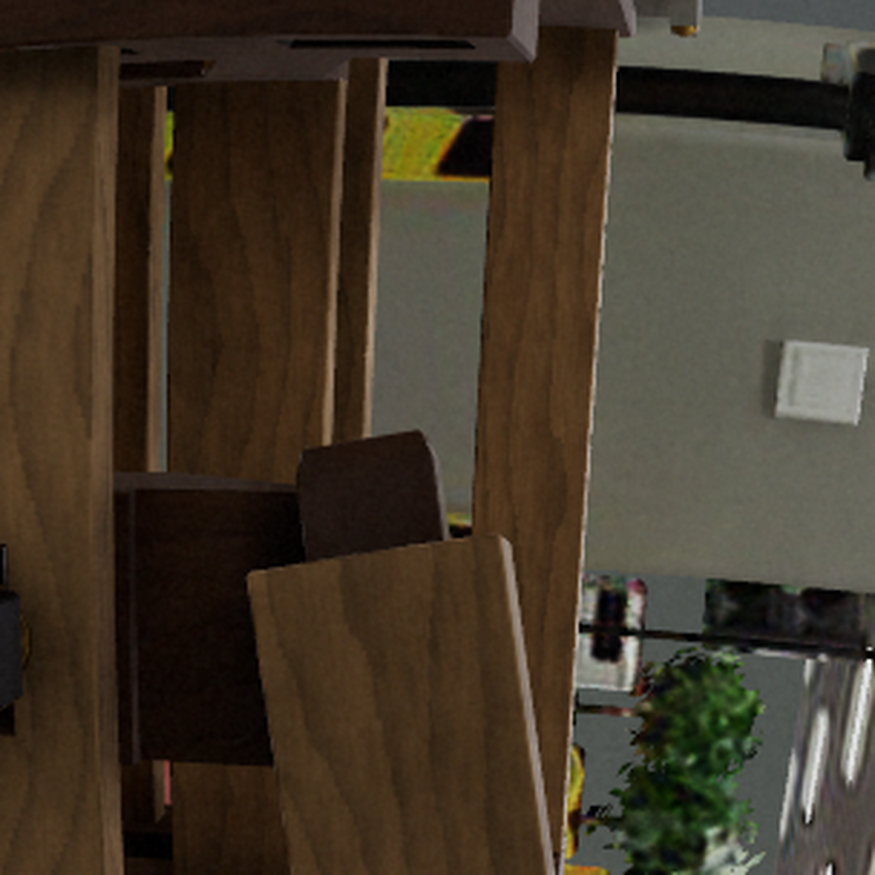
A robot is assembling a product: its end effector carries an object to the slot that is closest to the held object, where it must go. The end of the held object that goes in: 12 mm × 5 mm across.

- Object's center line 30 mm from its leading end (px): [411, 777]
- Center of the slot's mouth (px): [375, 43]
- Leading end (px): [364, 440]
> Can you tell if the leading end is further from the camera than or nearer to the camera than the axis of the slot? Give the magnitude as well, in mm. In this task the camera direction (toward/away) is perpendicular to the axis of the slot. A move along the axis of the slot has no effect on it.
Unclear from this view: somewhere between 2.0 mm nearer and 8.0 mm further. I'd look again from closer, or from another side.
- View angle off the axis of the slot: 84°
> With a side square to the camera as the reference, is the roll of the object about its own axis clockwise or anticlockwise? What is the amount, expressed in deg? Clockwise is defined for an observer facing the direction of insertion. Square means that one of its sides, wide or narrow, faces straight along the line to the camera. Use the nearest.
Anticlockwise, 9°
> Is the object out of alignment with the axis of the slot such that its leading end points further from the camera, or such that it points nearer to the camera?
Further
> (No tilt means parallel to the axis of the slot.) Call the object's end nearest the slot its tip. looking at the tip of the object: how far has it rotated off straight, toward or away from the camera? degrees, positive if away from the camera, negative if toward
+15°
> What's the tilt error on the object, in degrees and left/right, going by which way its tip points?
9° left
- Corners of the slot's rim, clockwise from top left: [278, 40], [460, 41], [469, 49], [294, 47]
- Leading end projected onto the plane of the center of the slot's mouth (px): [382, 49]
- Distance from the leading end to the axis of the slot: 4.7 mm
